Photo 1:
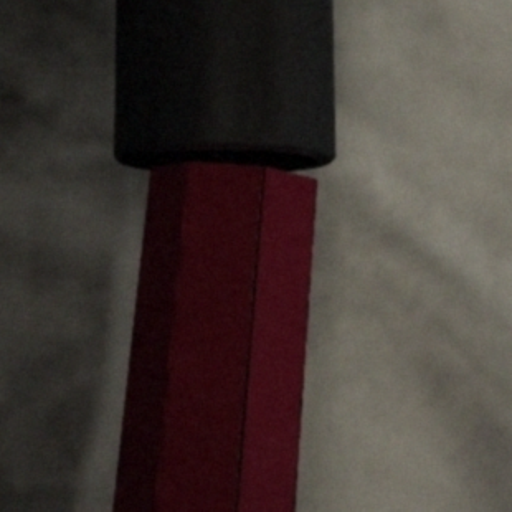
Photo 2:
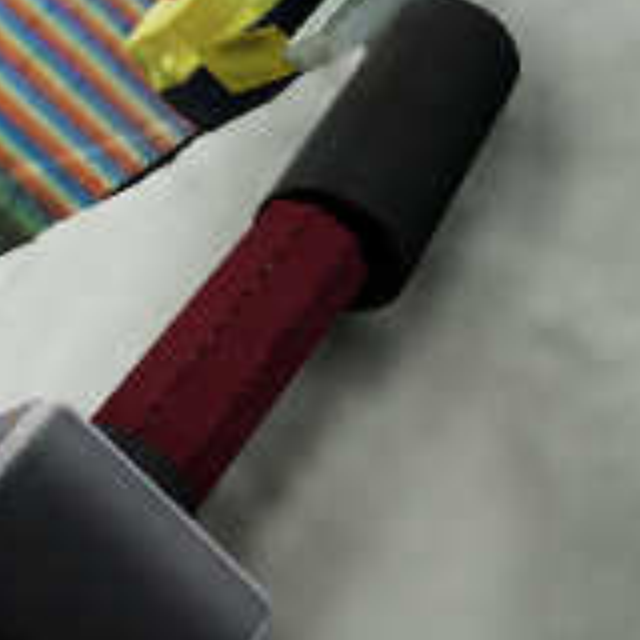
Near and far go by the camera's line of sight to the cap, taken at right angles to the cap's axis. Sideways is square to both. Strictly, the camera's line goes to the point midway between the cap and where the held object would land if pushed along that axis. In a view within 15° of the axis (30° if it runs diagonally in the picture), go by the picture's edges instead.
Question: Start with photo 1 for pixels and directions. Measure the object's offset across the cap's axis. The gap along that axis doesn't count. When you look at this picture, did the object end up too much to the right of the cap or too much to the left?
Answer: right
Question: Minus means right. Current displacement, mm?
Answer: -1 mm
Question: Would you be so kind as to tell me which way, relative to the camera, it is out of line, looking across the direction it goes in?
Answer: Toward the camera
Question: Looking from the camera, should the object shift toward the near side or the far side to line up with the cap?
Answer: Far side
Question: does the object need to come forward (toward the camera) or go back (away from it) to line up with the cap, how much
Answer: back, 2 mm
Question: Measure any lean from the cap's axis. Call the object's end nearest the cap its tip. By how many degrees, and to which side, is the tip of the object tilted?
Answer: 5° to the right
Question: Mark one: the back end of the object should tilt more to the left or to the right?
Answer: right
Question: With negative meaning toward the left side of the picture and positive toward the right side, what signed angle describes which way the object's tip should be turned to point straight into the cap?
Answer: -5°
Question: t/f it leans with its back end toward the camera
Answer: true
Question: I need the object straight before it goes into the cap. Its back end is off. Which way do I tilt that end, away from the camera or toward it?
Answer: Away from the camera.
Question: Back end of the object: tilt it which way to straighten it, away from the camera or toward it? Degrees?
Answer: Away from the camera, 4°
